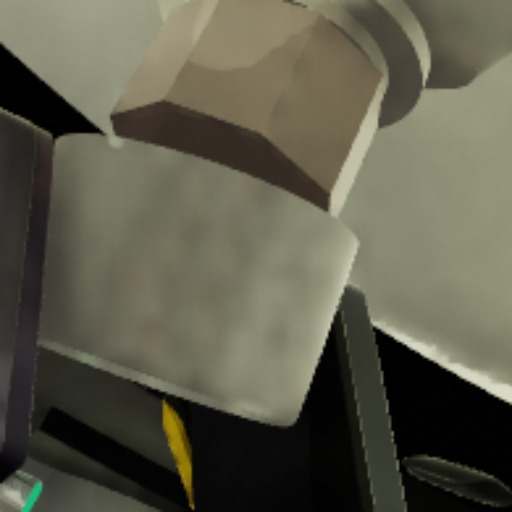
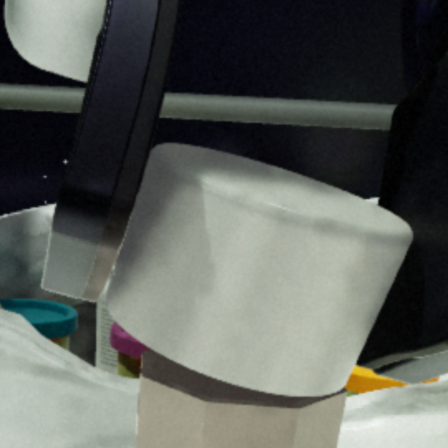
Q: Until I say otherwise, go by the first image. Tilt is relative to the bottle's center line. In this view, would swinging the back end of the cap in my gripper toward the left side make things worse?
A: No
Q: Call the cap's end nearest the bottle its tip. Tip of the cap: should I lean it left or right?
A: Right.
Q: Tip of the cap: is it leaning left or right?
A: Left.
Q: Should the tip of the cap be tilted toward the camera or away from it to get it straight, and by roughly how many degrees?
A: Away from the camera, 12°
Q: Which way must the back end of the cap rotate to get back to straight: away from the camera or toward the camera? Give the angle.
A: Toward the camera, 12°
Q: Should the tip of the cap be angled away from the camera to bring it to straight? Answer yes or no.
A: yes
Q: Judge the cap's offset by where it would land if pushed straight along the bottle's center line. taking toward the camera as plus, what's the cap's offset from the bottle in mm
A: +2.8 mm
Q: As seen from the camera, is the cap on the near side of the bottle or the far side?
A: near
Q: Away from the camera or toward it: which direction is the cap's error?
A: Toward the camera.
